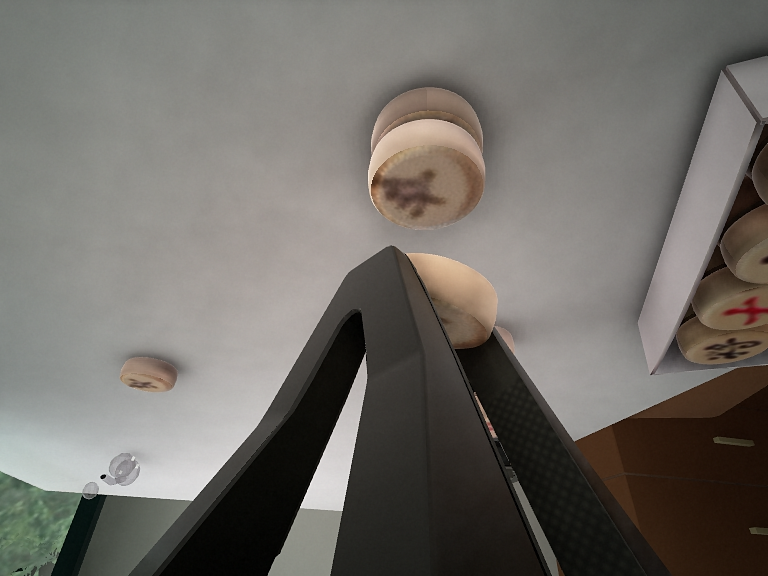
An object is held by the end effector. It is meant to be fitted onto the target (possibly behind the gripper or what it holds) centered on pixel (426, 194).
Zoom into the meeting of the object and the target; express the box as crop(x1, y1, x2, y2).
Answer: crop(260, 80, 530, 350)
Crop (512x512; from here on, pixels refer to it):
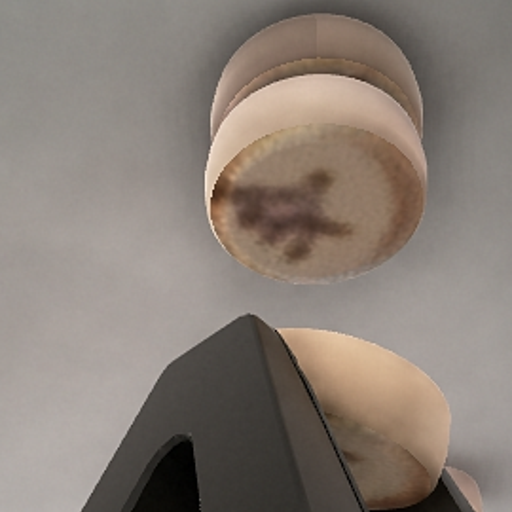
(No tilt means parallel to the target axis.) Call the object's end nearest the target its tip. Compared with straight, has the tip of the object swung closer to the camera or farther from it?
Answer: closer
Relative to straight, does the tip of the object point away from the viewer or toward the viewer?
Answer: toward
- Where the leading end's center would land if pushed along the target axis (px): (329, 265)
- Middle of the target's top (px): (315, 216)
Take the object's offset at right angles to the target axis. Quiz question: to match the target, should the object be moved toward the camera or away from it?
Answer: Toward it
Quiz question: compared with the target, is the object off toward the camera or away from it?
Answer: Away from it
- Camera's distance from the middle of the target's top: 9.9 cm
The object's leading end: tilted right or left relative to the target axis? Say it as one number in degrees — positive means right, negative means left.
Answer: 17
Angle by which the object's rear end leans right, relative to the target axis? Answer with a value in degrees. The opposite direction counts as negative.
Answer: -17
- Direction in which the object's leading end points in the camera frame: [0.30, -0.86, 0.42]
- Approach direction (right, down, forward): [0.03, -0.82, 0.57]
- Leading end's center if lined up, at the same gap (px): (320, 341)
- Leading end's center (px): (336, 387)
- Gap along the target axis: 18.9 mm
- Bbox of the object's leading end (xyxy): [226, 320, 453, 441]
